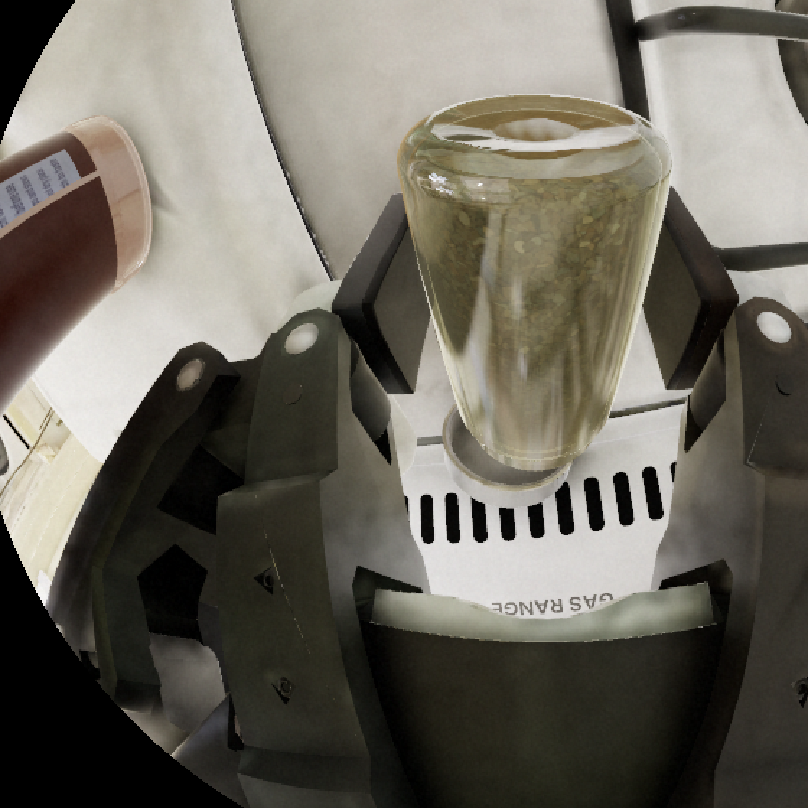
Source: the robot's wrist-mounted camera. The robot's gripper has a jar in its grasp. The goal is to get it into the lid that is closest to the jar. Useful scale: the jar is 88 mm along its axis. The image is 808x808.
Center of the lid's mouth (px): (511, 432)
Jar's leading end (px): (534, 412)
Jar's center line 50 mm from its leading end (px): (535, 293)
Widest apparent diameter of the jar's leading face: 128 px
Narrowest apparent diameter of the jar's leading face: 109 px
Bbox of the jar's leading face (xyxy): [471, 362, 598, 471]
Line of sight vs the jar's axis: 30 deg
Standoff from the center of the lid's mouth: 11.0 mm
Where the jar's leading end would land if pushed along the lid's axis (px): (530, 433)
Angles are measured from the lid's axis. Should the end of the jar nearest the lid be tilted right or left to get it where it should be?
left
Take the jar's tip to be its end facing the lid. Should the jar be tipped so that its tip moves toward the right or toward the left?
Its tip should move toward the left.
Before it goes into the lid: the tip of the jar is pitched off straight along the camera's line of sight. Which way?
Away from the lens
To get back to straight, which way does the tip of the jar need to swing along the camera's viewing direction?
Toward the camera
